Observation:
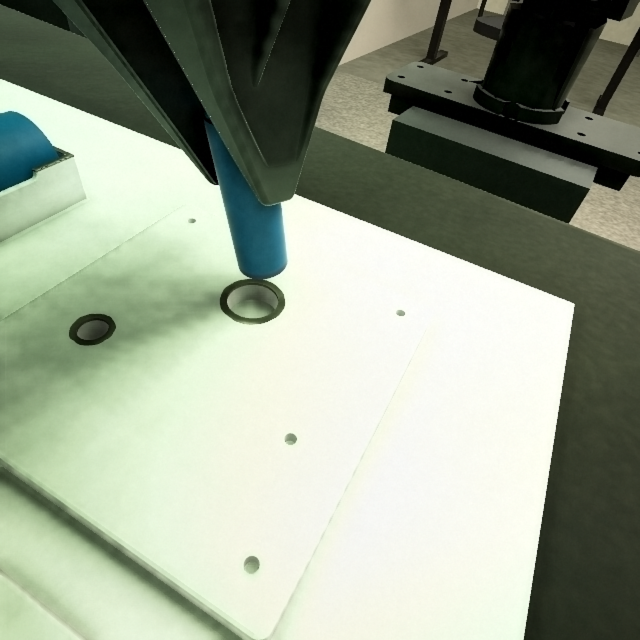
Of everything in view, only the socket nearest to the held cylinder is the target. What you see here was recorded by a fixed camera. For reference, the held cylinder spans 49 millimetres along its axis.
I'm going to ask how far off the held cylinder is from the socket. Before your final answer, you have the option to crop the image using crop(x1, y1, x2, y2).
crop(150, 140, 380, 370)
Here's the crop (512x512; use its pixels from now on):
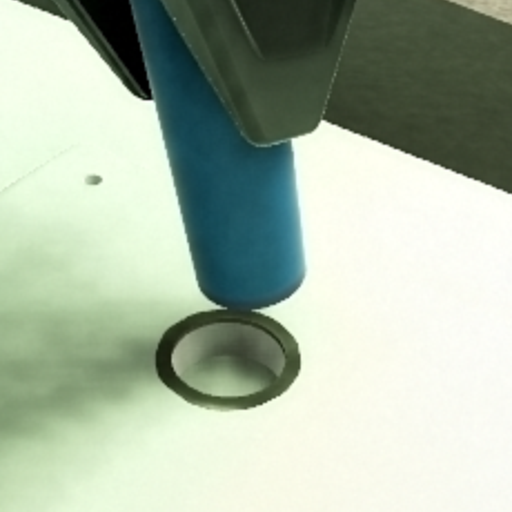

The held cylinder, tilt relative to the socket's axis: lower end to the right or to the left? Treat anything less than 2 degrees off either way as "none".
right

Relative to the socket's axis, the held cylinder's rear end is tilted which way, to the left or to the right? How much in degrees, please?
9 degrees left

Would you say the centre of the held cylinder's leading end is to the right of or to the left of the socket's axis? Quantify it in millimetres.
3.2 mm right

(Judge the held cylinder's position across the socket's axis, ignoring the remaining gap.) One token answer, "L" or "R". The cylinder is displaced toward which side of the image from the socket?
R

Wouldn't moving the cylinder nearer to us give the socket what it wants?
Yes

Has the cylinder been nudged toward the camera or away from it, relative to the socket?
Away from it
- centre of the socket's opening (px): (228, 356)
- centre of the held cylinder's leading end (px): (252, 274)
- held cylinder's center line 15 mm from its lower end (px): (237, 190)
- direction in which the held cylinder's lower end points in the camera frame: [0.03, 0.64, 0.76]
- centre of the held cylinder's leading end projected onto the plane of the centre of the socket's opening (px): (250, 337)
